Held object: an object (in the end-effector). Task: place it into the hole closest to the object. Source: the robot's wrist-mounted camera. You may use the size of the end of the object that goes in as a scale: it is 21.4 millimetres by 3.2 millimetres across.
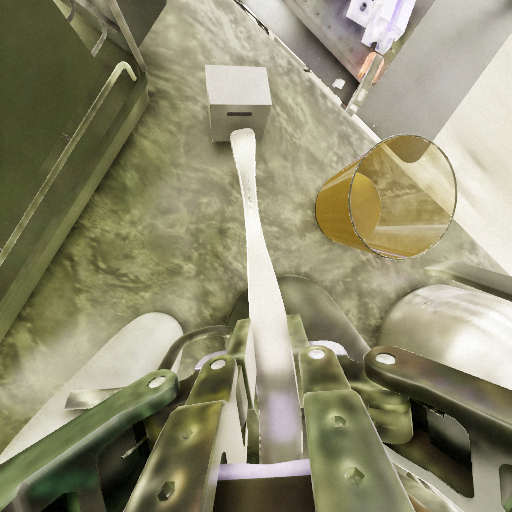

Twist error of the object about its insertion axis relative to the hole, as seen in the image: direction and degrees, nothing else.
counterclockwise 14°

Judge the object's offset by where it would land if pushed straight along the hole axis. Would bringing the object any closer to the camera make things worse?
No

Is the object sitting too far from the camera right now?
Yes

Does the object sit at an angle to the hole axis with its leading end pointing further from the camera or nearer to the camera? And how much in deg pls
further, 20°
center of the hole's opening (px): [239, 114]
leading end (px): [241, 129]
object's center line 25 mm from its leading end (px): [243, 147]
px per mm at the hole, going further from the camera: 0.9
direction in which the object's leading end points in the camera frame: [-0.11, -0.87, 0.48]
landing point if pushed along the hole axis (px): [239, 116]
